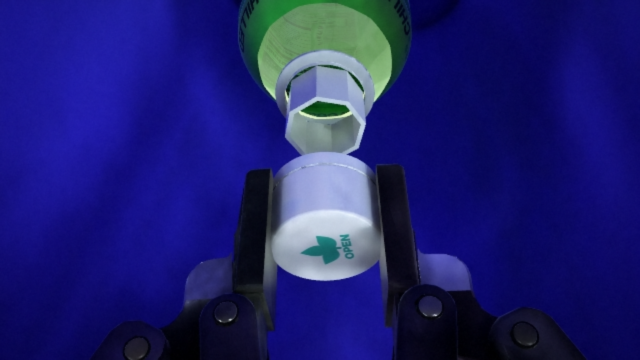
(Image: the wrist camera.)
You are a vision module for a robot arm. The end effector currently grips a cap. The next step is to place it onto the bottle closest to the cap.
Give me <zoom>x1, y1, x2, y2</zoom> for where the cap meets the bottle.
<zoom>200, 20, 450, 270</zoom>
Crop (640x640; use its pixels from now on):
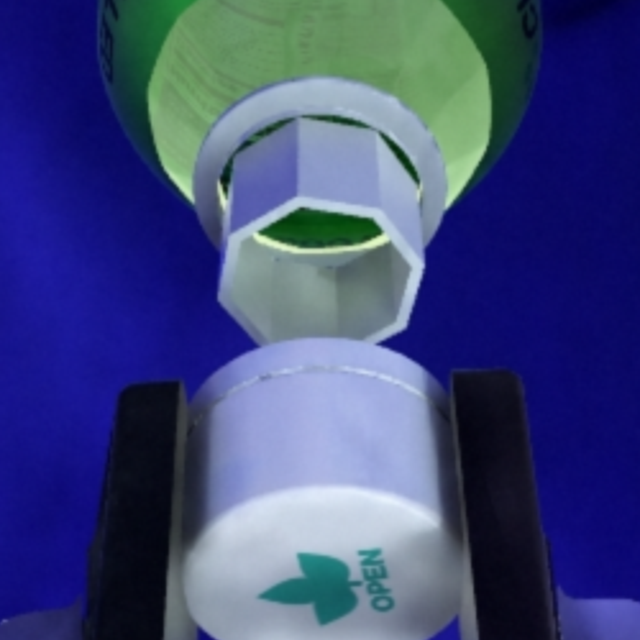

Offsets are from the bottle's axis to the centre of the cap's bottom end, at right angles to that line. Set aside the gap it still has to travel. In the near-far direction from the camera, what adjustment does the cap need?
Move it nearer the camera.

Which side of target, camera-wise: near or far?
Far.

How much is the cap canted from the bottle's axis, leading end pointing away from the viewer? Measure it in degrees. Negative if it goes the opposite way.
-5

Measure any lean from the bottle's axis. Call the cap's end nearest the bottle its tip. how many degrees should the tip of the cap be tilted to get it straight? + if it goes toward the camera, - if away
-5°

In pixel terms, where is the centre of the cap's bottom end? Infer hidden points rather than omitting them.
(320, 433)

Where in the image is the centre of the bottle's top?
(320, 282)

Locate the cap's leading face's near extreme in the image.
(319, 334)

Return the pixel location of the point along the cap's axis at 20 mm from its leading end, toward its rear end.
(325, 582)

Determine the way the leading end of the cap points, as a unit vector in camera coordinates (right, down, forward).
[-0.02, -0.73, 0.69]

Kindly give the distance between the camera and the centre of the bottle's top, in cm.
17.3 cm

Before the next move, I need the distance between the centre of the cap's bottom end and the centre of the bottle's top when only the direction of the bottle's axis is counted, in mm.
21.2 mm

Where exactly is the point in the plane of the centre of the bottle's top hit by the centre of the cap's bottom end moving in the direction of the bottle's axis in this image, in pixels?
(319, 311)

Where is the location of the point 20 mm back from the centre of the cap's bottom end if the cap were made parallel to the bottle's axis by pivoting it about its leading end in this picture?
(321, 572)
